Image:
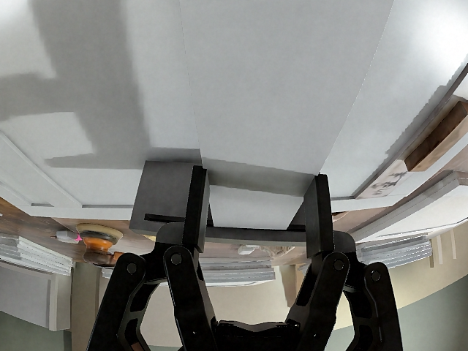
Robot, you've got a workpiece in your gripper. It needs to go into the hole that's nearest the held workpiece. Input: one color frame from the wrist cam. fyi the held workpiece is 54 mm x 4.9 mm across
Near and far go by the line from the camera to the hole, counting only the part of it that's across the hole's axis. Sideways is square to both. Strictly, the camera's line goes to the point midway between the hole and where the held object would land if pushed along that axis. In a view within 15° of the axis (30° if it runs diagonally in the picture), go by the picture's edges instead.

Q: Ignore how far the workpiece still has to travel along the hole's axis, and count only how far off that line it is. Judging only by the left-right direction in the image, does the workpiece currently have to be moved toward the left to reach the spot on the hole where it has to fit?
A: No
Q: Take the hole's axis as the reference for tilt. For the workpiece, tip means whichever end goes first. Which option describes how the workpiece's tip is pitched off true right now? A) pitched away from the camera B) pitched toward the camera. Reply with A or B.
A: B
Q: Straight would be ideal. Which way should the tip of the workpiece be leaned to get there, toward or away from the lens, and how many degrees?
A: Away from the lens, 3°
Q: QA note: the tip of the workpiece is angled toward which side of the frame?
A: Right
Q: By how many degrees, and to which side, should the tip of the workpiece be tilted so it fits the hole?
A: 2° to the left
